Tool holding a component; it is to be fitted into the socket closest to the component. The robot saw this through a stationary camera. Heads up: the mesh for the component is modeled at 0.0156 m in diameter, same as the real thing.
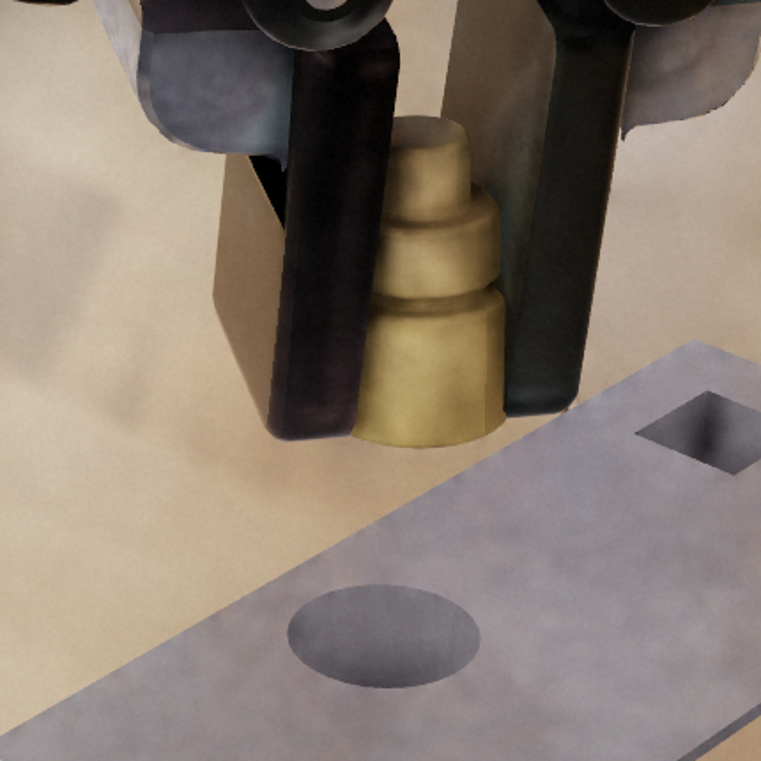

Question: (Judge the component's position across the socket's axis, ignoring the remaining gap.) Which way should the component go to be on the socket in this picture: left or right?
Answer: left
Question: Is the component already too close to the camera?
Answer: No
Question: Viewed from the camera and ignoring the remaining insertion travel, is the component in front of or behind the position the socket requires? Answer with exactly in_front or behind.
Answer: behind
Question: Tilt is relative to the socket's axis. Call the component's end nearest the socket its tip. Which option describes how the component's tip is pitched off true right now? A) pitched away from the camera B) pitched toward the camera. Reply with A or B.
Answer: B
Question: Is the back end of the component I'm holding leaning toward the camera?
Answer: No.
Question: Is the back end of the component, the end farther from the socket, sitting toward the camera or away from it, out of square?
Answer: Away from it
